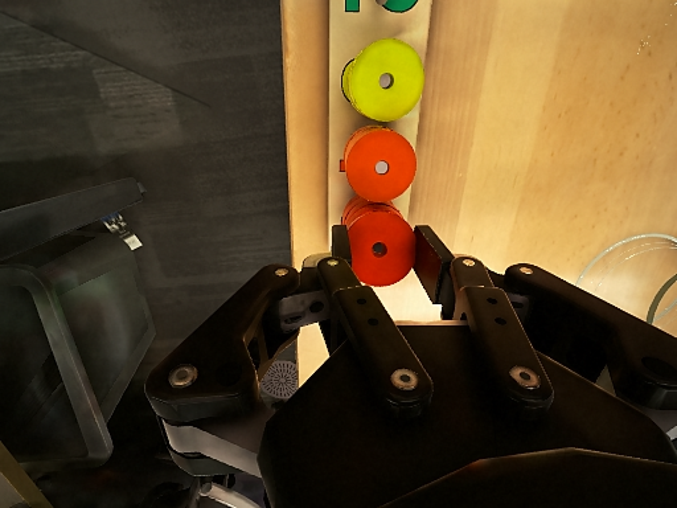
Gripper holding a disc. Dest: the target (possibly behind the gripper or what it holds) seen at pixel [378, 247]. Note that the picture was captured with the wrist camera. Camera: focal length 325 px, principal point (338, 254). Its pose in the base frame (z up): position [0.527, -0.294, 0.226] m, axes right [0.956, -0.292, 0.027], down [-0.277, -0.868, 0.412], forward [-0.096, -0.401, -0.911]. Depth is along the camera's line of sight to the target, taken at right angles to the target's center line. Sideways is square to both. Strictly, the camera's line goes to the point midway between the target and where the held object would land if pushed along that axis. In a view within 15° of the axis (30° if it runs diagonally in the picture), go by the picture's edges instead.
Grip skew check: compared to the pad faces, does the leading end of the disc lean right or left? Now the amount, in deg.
0 deg
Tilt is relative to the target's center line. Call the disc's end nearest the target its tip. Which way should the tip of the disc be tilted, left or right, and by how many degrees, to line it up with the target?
Right, 8 degrees
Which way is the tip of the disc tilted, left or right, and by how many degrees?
Left, 8 degrees
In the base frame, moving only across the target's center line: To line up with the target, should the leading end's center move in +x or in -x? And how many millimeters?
+x, 1.2 mm
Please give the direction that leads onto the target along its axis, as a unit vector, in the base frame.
[0.00, 0.00, -1.00]
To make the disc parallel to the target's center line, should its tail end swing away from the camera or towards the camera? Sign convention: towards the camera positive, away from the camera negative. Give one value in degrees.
-17
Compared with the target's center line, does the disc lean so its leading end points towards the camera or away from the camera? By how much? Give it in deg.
away, 17 deg
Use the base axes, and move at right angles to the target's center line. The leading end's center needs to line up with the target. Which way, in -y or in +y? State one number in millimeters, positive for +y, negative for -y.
-3.9
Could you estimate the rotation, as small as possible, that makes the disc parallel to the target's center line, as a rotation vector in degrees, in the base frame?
[17, -8, 0]
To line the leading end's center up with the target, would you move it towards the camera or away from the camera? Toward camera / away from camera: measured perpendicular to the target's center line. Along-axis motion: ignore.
away
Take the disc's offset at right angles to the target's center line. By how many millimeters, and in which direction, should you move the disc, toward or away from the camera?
3.9 mm away from the camera
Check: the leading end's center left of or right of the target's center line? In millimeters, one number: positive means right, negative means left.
-1.0
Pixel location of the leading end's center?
(376, 247)
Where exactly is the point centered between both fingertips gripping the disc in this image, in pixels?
(378, 242)
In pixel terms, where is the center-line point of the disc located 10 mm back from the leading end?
(380, 249)
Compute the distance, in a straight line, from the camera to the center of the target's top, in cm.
17.8 cm
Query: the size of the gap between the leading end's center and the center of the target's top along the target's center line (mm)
8.2 mm
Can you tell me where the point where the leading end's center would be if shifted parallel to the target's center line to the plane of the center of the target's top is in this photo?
(374, 241)
